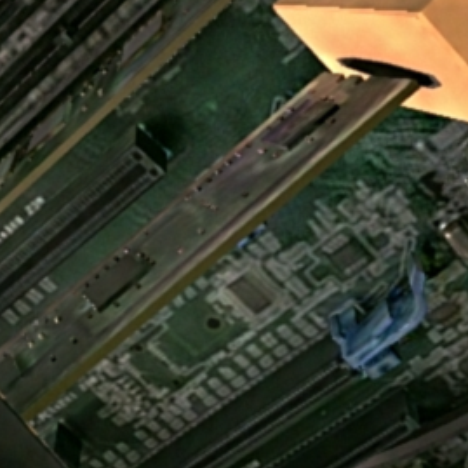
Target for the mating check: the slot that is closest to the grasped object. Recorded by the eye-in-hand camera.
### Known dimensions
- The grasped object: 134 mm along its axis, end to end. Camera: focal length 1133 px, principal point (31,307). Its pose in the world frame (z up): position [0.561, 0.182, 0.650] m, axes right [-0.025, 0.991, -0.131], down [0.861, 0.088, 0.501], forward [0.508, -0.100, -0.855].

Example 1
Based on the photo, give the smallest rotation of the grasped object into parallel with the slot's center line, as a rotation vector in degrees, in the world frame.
[1, 4, 6]

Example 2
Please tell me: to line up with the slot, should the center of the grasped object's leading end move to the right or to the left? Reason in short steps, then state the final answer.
Leading end at (367,78), slot at (383,70)
Gap along the axis ≈ 2.1 mm
Pushed straight in, it lands at (378,67)
Its miss has a component of 5.5 px to the left
Scale that way ≈ 6.86 px/mm
Offset = 5.5 / 6.86 = 0.8 mm
=> right

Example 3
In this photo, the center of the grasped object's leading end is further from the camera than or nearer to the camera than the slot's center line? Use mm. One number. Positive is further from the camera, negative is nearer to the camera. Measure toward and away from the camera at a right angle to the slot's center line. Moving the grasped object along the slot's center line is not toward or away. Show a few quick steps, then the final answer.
Leading end at (367,78), slot at (383,70)
Gap along the axis ≈ 2.1 mm
Pushed straight in, it lands at (378,67)
Its miss has a component of 1.2 px further from the camera
Scale that way ≈ 1.61 px/mm
Offset = 1.2 / 1.61 = 0.7 mm
=> 0.7

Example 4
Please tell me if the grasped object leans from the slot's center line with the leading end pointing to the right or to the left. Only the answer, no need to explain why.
right

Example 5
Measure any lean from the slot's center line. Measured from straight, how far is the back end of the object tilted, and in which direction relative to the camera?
6°, toward the camera

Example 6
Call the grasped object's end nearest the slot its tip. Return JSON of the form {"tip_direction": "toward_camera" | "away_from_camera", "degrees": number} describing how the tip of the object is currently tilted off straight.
{"tip_direction": "away_from_camera", "degrees": 6}

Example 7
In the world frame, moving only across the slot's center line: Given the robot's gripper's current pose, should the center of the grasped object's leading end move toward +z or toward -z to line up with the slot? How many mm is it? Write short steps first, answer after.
Move to the right ≈ 0.8 mm, along [0.54, 0.78, 0.32]
Move further from the camera ≈ -0.7 mm, along [0.46, 0.04, -0.88]
z: 0.8 × 0.32 + -0.7 × -0.88 = 0.9 mm
=> +z, 0.9 mm

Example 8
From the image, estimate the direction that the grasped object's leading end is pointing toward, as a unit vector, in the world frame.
[-0.60, 0.70, -0.39]
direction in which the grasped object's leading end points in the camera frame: [0.76, -0.65, -0.04]
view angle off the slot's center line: 77°
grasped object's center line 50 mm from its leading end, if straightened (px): (130,322)
